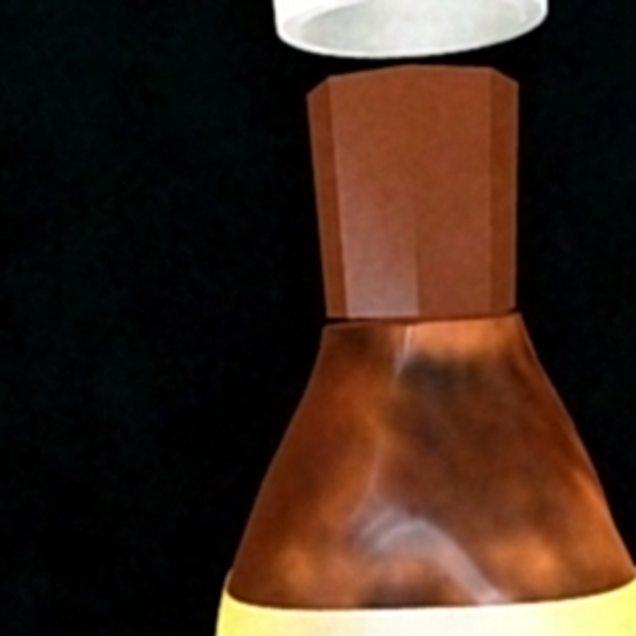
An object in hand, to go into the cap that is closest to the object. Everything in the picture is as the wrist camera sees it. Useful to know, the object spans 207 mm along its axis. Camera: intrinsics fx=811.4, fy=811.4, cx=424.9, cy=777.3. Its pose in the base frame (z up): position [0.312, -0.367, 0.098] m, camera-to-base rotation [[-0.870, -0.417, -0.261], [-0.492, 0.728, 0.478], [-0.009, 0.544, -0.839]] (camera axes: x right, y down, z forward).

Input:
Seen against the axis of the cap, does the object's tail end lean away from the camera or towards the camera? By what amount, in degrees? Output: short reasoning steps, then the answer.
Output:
If it were straight, the object would be seen about 82° from end-on
It's seen about 81° from end-on
Its tail end leans 82 - 81 = 1° towards the camera, so its leading end points away from the camera
So: Towards, 1°
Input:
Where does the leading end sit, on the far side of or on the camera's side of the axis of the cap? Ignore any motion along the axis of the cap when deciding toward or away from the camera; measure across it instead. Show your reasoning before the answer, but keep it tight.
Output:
Leading end at (411, 88), cap at (411, 27)
Gap along the axis ≈ 5.3 mm
Pushed straight in, it lands at (408, 24)
Its miss has a component of 3.6 px towards the camera
Scale that way ≈ 2.33 px/mm
Offset = 3.6 / 2.33 = 1.5 mm
So: Camera's side
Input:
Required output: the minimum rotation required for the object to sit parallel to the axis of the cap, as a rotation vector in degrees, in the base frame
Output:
[-1, 0, 1]
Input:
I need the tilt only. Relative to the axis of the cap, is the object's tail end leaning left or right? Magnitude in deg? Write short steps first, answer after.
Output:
Leading end at (411, 88)
50 mm back along its center line: (430, 541)
If it were straight, that would be at (433, 539)
The difference has a component of 3.7 px left
At about 6.97 px/mm, that's 3.7 / 6.97 = 0.5 mm
Its tail end leans asin(0.5 / 50) = 1° that way, so its leading end points right
So: Left, 1°
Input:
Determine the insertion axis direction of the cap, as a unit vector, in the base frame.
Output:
[0.54, -0.84, -0.01]
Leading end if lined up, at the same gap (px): (414, 90)
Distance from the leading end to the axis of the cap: 1.6 mm
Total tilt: 1°
